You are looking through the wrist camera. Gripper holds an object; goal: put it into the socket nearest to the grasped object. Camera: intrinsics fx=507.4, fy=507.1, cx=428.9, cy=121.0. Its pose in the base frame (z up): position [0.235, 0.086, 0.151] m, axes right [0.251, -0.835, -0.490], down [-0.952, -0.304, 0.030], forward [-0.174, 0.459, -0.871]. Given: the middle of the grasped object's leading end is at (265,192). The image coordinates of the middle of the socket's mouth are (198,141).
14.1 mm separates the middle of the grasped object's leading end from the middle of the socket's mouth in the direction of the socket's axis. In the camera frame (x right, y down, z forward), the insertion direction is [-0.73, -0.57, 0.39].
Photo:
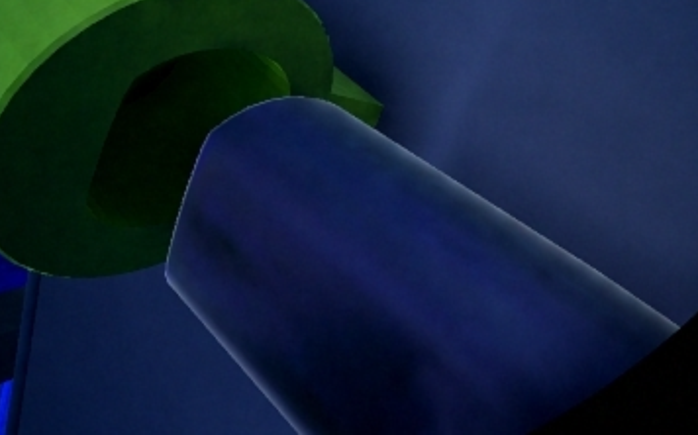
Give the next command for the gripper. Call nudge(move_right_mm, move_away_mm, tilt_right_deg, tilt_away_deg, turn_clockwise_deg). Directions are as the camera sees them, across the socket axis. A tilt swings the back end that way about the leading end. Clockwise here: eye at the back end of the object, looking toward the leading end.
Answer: nudge(-2.0, -1.4, -4, 8, 0)
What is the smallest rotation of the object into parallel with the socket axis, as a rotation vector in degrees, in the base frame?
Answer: [3, -1, -8]
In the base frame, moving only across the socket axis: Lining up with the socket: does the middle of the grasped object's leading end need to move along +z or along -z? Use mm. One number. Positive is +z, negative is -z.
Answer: 2.3
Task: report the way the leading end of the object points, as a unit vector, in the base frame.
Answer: [0.15, 0.99, -0.05]
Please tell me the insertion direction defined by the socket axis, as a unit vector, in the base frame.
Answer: [0.29, 0.96, 0.00]
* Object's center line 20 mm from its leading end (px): (358,270)
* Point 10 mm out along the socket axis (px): (235,181)
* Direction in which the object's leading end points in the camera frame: [-0.76, -0.44, 0.47]
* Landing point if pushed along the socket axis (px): (212,137)
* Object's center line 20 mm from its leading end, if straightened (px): (354,285)
